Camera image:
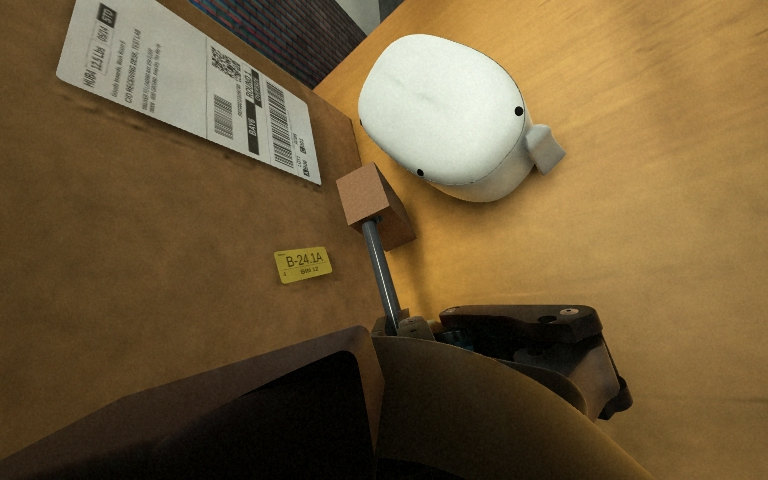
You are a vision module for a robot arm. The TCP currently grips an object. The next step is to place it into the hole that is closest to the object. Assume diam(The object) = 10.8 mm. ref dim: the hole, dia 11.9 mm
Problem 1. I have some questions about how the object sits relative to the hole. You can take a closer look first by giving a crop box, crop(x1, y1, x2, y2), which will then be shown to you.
crop(330, 190, 430, 290)
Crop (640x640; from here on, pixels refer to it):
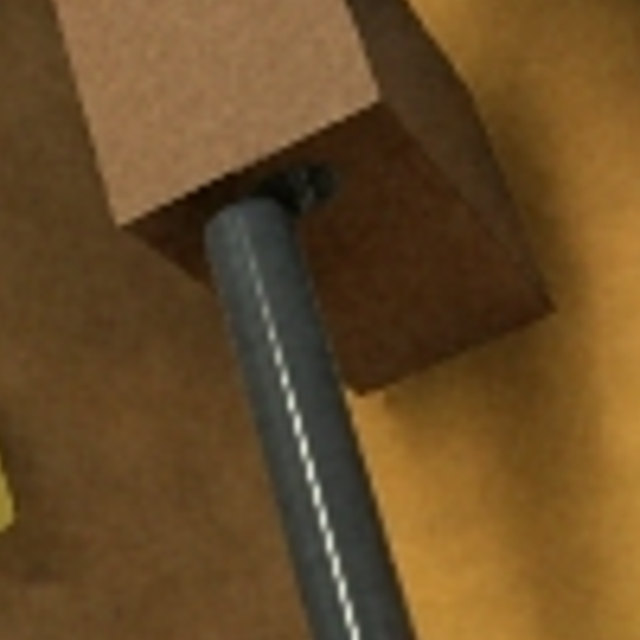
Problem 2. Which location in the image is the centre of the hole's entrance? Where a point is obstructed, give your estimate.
(291,194)
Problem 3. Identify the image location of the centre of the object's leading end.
(245,219)
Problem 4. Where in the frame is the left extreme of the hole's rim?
(244,209)
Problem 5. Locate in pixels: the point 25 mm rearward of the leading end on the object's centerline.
(296,399)
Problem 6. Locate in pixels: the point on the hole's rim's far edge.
(297,215)
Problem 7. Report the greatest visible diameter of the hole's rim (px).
97
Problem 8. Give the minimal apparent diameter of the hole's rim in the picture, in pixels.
46
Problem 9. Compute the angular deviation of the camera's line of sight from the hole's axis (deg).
62
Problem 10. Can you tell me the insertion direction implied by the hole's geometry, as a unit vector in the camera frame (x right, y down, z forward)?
[-0.29, -0.87, 0.40]
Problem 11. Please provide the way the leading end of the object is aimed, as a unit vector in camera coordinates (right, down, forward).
[-0.26, -0.85, 0.46]
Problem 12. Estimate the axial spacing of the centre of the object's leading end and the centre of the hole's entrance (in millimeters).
2.7
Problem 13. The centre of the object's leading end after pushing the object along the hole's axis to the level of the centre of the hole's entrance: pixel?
(239,200)
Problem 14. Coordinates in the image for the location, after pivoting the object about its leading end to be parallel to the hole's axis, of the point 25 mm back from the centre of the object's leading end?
(303,403)
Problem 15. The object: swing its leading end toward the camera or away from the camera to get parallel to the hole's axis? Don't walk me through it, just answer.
Toward
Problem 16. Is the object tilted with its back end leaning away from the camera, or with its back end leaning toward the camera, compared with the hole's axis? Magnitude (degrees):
4° toward
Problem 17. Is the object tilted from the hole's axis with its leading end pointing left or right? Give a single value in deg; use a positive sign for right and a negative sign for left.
1
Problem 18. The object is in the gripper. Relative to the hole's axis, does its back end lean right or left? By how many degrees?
1° left
